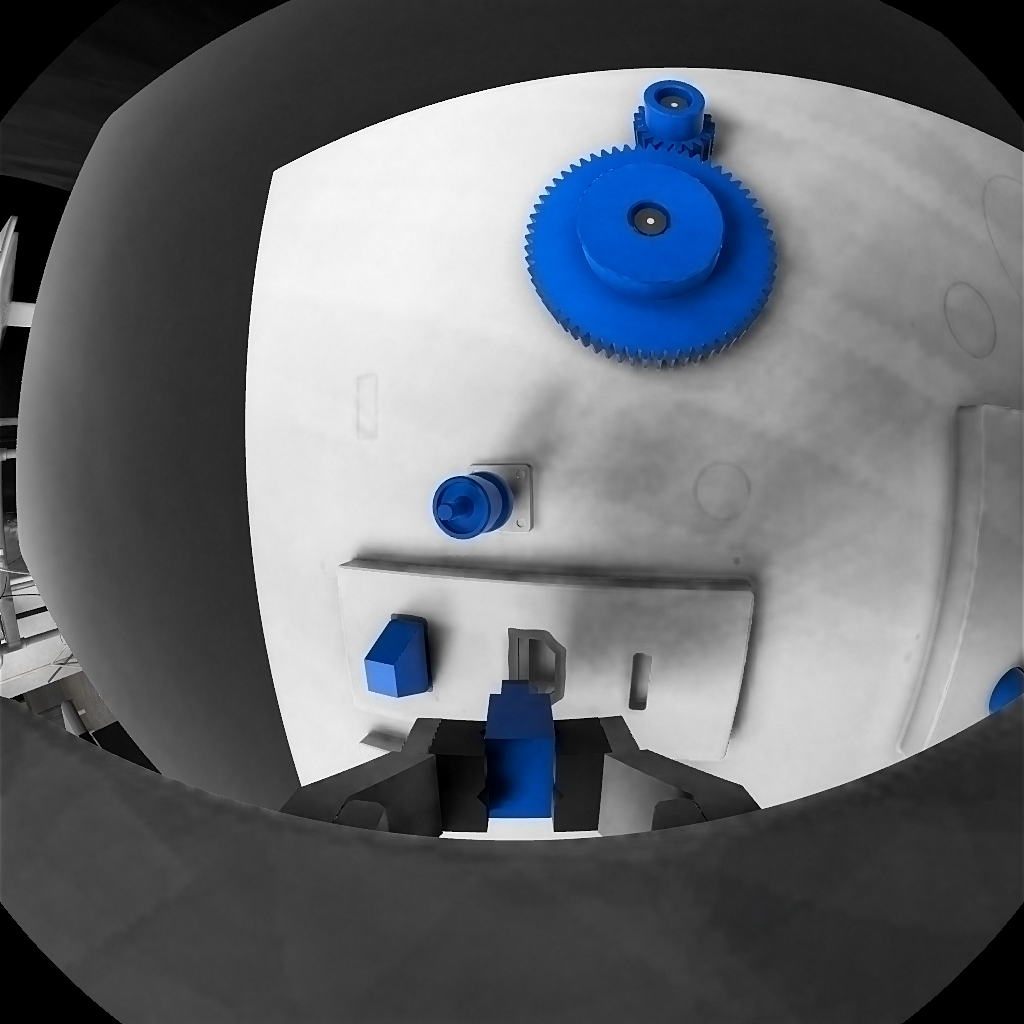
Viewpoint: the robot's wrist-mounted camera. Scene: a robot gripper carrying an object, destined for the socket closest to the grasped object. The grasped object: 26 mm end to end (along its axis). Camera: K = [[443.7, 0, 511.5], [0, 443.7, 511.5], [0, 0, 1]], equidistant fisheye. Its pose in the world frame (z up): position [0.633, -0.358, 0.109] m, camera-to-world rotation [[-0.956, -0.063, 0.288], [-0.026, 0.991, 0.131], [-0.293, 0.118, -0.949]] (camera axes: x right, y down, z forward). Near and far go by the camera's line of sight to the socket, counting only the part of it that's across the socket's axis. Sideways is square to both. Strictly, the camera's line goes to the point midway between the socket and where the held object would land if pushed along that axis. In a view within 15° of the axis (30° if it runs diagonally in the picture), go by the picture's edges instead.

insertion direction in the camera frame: [0.29, -0.12, 0.95]
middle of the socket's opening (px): (536, 671)

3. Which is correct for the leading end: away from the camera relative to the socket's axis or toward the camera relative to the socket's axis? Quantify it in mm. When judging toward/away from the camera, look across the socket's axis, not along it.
away, 2.2 mm

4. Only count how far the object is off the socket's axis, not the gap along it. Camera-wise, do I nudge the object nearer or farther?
nearer

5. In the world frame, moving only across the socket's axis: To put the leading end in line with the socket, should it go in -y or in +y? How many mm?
-y, 2.4 mm

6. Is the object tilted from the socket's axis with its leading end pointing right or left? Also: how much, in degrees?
left, 15°

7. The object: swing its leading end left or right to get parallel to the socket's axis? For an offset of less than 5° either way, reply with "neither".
right

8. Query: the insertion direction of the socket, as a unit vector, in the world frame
[0.00, 0.00, -1.00]
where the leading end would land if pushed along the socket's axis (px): (536, 679)
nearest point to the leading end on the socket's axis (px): (519, 700)
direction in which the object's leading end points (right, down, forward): [0.02, -0.13, 0.99]
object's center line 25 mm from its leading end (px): (520, 778)
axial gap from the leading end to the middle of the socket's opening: 15.8 mm
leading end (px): (520, 709)

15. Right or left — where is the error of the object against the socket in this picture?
Right

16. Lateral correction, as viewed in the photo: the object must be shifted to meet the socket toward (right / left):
Left
